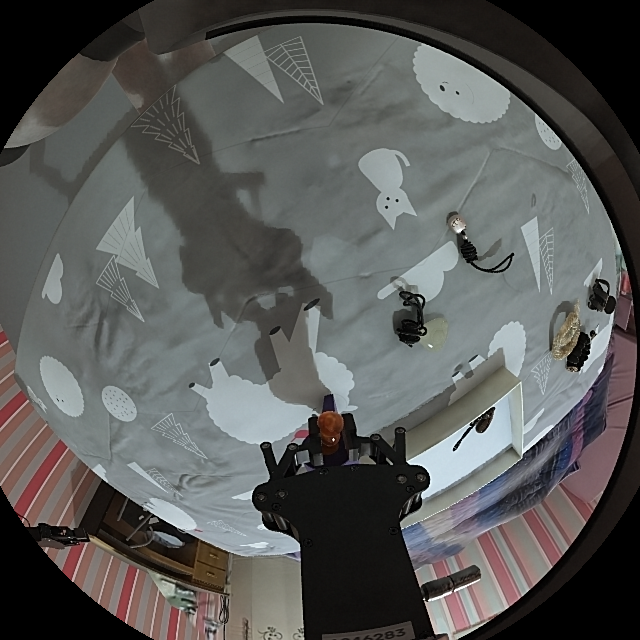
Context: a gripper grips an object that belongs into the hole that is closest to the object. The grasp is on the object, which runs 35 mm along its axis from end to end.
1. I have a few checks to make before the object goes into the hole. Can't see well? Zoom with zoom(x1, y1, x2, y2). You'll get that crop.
zoom(280, 380, 380, 480)
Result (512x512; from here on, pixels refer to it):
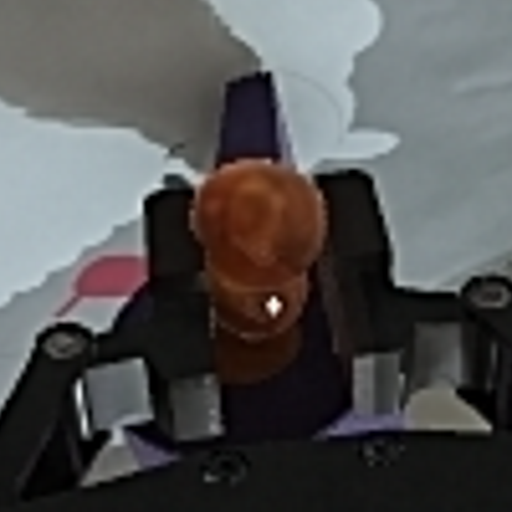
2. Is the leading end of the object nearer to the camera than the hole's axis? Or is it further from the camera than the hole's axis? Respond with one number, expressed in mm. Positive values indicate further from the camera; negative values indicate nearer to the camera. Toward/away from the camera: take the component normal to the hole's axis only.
1
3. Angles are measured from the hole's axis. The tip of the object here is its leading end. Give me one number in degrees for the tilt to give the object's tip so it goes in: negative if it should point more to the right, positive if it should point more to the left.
-10.4°
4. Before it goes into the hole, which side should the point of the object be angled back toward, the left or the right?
It should be angled back toward the right.
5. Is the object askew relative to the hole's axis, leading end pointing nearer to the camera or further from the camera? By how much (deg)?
8.4 deg further
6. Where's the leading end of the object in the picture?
(254, 331)
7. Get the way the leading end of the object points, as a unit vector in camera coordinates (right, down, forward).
[0.01, 0.88, 0.47]
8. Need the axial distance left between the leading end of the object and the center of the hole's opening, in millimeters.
0
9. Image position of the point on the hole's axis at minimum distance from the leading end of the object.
(242, 341)
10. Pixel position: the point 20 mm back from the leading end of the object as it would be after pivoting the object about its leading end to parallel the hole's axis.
(225, 245)
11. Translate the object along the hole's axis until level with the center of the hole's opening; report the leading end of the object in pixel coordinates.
(254, 332)
